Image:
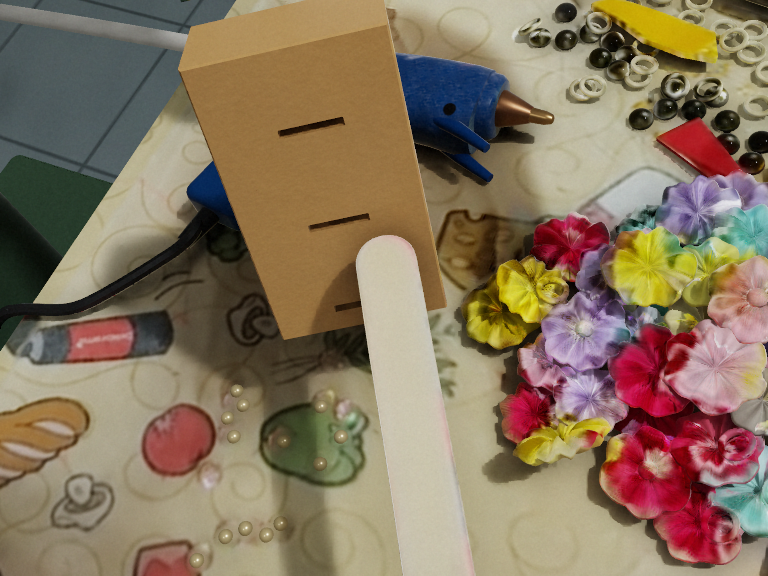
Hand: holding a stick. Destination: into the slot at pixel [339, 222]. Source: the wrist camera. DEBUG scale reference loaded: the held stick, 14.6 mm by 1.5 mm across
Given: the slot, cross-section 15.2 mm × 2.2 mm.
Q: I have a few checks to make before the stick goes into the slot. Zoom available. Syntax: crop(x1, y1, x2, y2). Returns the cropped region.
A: crop(240, 130, 550, 440)
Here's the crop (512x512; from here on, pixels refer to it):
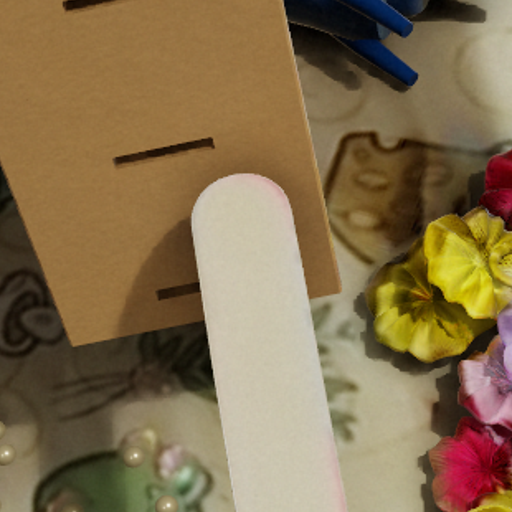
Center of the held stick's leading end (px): (234, 176)
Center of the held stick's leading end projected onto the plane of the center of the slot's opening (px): (231, 152)
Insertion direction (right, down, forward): [-0.07, -0.62, 0.78]
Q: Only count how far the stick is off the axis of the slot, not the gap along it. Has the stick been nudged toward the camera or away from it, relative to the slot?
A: Away from it
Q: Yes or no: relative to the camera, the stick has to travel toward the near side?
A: Yes
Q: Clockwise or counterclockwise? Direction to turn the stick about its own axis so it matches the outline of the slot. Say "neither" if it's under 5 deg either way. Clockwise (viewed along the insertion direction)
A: neither
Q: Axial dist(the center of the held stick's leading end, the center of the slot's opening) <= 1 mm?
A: No
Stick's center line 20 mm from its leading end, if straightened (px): (243, 262)
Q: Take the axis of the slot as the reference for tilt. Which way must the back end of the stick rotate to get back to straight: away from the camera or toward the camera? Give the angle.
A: Toward the camera, 26°
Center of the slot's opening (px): (163, 153)
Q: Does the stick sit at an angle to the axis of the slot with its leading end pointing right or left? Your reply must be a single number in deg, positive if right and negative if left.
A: -4
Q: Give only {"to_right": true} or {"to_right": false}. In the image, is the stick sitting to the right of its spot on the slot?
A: {"to_right": true}
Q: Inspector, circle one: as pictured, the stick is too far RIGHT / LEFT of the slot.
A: Right
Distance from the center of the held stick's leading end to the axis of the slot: 10.1 mm
